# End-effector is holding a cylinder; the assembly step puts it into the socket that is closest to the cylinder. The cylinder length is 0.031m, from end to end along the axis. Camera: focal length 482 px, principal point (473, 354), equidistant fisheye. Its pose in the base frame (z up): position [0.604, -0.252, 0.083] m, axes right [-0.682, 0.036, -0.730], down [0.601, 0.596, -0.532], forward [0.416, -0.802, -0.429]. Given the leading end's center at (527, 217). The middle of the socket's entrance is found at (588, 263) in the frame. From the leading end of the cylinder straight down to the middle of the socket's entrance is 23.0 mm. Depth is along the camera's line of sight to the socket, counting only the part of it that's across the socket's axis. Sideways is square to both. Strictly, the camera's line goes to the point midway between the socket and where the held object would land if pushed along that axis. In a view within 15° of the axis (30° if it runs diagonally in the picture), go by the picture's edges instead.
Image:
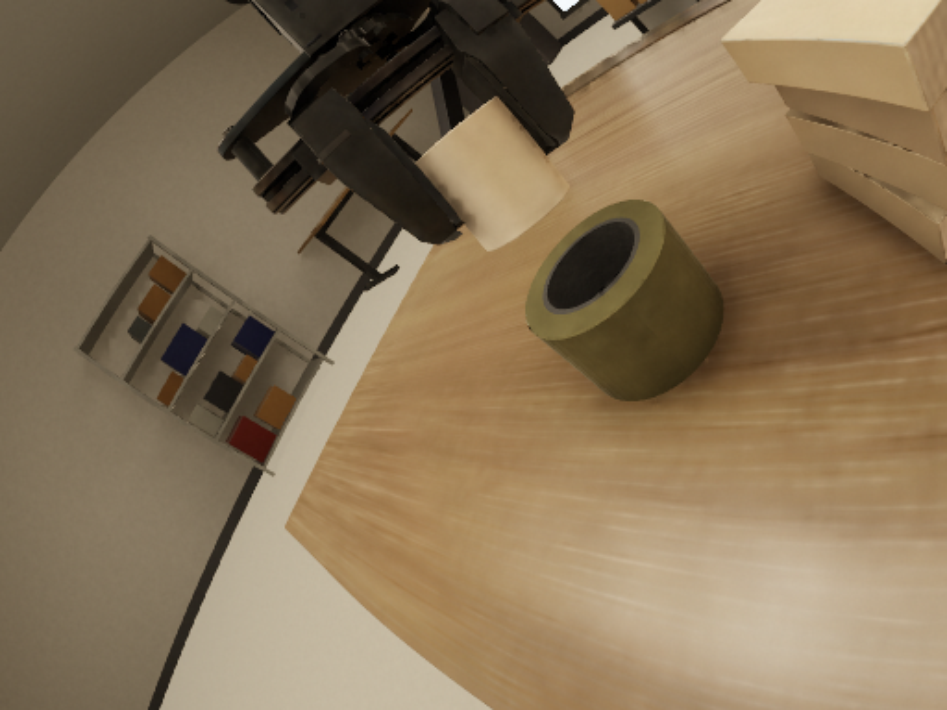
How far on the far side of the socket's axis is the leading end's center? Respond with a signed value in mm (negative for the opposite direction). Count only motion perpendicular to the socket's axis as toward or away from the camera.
1
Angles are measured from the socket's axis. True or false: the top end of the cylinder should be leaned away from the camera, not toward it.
False
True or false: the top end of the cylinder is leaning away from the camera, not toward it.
True
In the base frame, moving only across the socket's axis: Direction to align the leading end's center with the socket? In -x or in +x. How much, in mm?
-x, 3 mm
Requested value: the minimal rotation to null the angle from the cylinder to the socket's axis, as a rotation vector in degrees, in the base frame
[-10, 7, 0]
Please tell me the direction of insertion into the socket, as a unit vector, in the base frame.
[0.00, 0.00, -1.00]
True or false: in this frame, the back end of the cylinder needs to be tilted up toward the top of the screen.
False
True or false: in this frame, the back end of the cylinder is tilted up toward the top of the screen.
True
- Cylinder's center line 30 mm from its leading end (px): (456, 133)
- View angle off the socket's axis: 61°
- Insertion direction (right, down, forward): [0.73, 0.53, 0.43]
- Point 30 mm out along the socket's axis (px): (517, 195)
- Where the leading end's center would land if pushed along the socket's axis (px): (581, 268)
